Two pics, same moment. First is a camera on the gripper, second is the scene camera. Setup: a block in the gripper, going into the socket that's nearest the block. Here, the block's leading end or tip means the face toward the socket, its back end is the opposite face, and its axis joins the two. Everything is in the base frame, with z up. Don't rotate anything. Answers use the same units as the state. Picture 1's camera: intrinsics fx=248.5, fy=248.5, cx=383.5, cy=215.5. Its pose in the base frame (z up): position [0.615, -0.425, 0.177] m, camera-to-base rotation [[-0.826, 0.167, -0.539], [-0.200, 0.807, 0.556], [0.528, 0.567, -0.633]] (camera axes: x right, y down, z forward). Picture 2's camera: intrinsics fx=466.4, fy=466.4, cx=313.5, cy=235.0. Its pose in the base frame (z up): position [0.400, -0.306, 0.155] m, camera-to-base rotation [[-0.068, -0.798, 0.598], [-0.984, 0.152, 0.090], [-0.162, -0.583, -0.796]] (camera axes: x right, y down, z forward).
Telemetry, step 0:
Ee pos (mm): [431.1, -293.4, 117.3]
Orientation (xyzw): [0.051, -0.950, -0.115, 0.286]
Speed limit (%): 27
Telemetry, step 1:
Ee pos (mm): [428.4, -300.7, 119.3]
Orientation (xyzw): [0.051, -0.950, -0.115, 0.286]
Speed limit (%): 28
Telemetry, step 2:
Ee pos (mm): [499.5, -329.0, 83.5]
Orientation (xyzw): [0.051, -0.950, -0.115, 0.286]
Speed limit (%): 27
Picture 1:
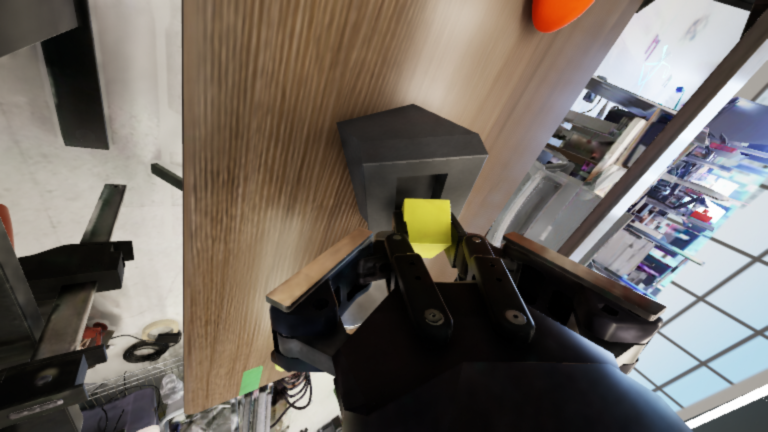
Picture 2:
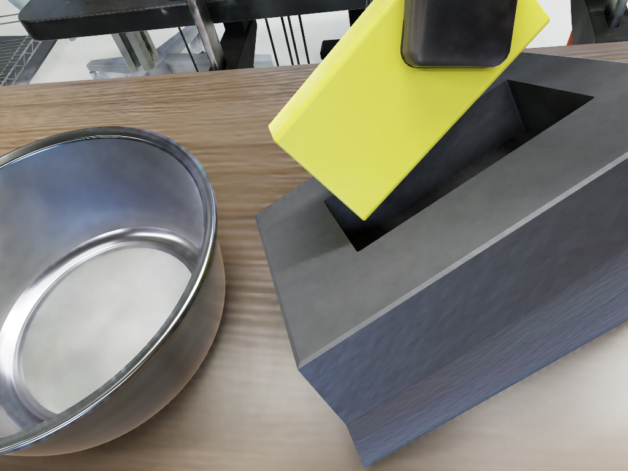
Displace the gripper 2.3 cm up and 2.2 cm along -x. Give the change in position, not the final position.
[-22.0, 0.0, 23.0]
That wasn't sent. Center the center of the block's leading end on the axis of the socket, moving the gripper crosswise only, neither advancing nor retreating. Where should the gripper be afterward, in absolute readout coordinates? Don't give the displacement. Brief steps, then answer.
Now at [499.5, -329.0, 83.5]
Move by [-0.8, 1.7, -0.4]
x: 499.5 - 0.8 = 498.7
y: -329.0 + 1.7 = -327.3
z: 83.5 - 0.4 = 83.1
So: [498.7, -327.3, 83.1]
